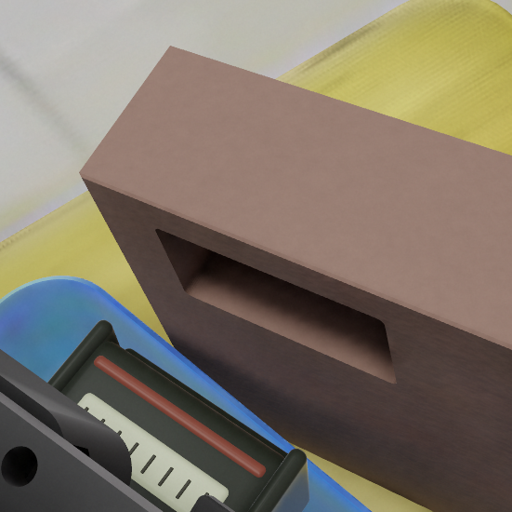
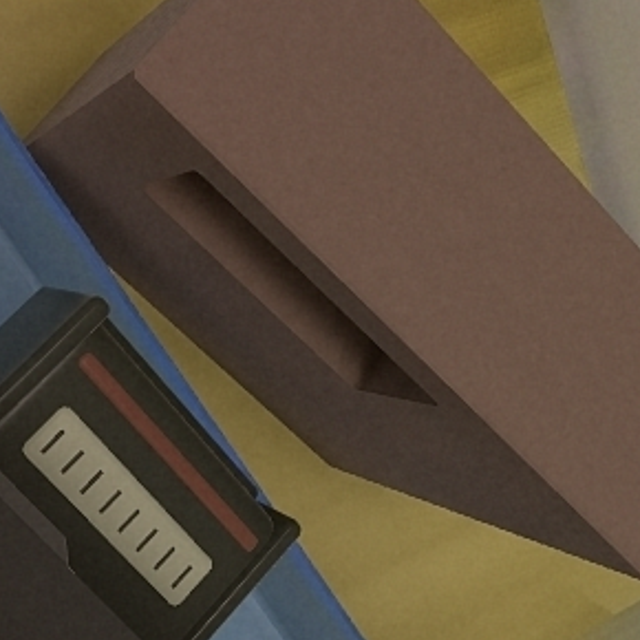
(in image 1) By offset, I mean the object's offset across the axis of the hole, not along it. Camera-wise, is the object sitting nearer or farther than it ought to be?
farther
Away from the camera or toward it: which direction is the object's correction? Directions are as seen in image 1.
Toward the camera.
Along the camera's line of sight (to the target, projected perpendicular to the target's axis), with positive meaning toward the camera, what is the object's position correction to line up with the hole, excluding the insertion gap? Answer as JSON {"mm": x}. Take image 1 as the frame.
{"mm": 2}
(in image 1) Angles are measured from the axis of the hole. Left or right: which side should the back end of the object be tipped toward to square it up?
Right
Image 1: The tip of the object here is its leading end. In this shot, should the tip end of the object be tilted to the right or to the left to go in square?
It should be tilted to the left.
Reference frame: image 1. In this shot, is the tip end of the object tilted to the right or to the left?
It's tilted to the right.
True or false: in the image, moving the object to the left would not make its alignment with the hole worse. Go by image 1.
False
